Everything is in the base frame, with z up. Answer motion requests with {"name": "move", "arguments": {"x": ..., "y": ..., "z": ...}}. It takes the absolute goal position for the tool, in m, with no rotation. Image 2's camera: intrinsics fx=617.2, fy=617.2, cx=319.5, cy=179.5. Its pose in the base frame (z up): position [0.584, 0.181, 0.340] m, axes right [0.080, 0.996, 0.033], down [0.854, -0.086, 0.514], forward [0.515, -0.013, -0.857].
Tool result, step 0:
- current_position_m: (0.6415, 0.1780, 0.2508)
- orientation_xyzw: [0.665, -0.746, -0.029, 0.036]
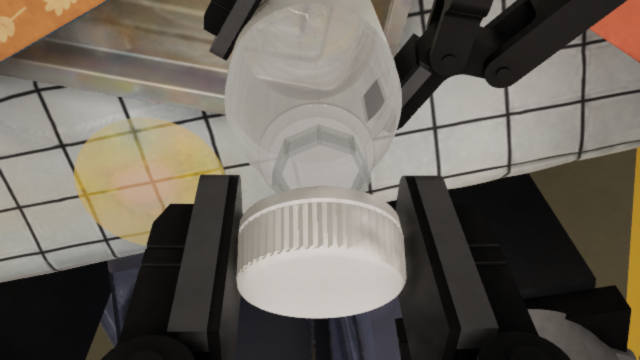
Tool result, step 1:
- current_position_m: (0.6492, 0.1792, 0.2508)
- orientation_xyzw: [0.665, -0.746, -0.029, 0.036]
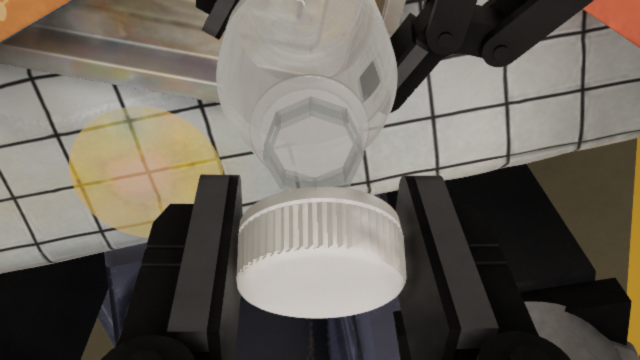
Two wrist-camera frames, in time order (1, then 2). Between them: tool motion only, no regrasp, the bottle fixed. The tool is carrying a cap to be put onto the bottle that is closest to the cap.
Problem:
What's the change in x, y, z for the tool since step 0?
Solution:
(0.0077, 0.0012, 0.0000)

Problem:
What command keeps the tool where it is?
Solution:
{"name": "move", "arguments": {"x": 0.6492, "y": 0.1792, "z": 0.2508}}

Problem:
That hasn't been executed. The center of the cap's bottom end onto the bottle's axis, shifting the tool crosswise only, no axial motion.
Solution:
{"name": "move", "arguments": {"x": 0.6557, "y": 0.1786, "z": 0.2508}}
